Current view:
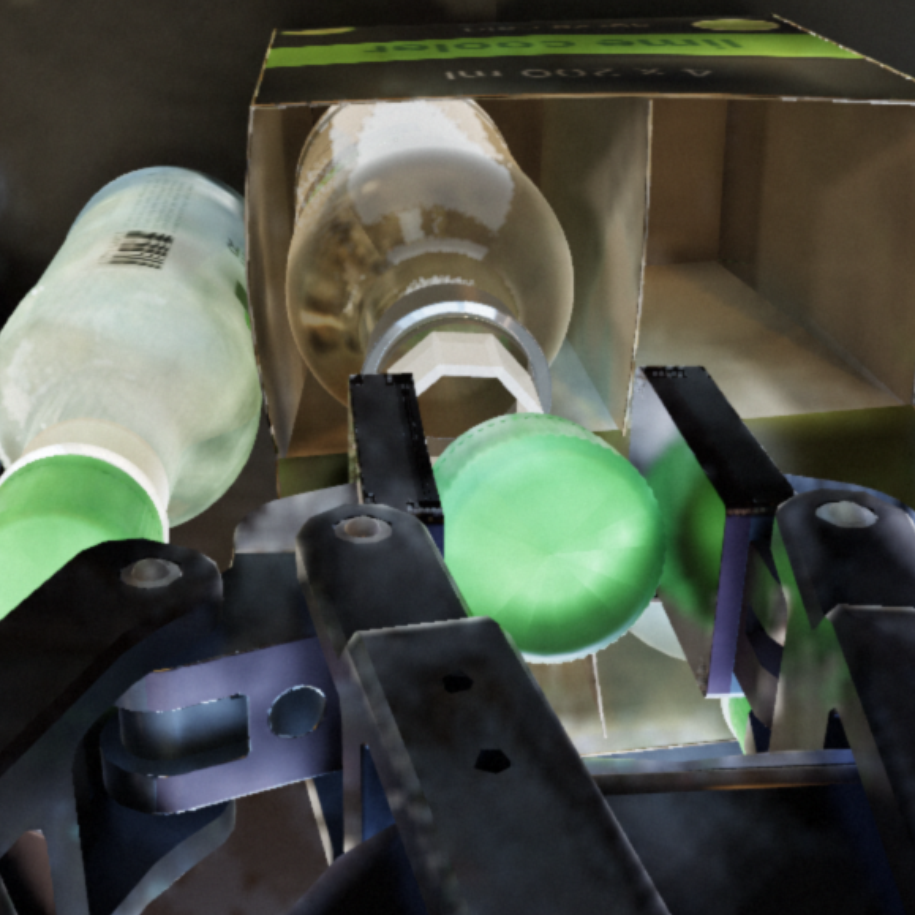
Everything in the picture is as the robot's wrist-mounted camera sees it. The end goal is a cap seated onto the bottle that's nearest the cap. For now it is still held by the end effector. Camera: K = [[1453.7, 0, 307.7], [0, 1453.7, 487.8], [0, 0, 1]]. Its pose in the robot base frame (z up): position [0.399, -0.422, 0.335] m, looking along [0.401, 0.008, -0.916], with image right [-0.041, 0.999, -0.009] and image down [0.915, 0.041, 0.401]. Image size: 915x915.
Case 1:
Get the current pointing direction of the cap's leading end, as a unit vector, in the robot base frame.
[0.22, -0.02, -0.97]

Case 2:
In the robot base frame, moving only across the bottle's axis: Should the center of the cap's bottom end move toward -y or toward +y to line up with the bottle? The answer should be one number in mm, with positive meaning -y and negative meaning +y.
5.9
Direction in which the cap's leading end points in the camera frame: [-0.02, -0.19, 0.98]

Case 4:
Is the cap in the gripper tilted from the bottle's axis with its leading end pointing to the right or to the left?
Left

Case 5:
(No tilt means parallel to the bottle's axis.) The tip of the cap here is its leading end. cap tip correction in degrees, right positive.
5

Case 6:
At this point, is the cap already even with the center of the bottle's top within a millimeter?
No
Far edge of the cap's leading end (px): (554, 621)
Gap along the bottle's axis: 16.7 mm

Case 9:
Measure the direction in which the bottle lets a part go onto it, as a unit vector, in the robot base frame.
[0.00, 0.00, -1.00]

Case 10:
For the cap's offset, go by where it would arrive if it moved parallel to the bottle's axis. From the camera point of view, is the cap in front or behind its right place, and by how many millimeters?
Behind, 5.3 mm

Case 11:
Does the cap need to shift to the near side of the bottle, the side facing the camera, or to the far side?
near
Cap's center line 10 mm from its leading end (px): (539, 539)

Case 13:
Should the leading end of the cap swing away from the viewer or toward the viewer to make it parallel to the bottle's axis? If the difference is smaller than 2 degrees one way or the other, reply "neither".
Toward
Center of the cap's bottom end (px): (525, 520)
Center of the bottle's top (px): (464, 437)

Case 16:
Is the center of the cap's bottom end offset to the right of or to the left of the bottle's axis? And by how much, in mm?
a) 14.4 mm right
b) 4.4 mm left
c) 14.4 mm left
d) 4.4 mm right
d

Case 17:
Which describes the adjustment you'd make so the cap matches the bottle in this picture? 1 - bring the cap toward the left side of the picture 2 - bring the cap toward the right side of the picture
1
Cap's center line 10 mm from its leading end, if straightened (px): (536, 558)
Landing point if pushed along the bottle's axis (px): (508, 465)
